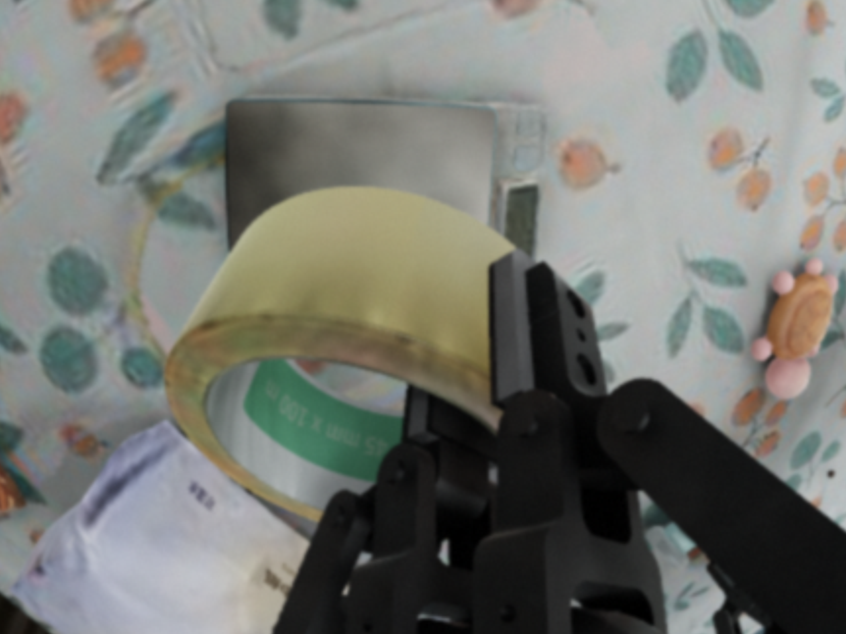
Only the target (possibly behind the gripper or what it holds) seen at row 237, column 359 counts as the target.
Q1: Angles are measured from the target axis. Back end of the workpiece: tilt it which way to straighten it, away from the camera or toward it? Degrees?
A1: Toward the camera, 21°

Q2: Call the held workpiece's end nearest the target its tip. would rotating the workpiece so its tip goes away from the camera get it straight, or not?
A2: yes

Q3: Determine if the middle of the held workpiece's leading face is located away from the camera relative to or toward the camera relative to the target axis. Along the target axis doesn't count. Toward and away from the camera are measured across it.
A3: away

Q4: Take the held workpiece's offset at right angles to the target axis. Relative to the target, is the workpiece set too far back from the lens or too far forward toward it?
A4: Too far back from the lens, 17 mm.

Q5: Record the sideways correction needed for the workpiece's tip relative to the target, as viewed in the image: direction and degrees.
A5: Left, 19°

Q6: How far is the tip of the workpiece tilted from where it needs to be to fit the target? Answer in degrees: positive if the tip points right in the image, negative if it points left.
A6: +19°

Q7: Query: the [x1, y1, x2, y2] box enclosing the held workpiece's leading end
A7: [229, 185, 561, 430]

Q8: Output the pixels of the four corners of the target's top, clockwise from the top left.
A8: (224, 98), (500, 106), (483, 353), (239, 361)

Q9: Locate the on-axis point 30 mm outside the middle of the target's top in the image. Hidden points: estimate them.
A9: (360, 263)

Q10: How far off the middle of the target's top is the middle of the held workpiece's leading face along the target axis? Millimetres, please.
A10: Can't tell exactly from this far: roughly 41 to 62 mm. A closer look would settle it.

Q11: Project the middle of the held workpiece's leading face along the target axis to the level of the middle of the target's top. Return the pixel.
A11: (378, 280)
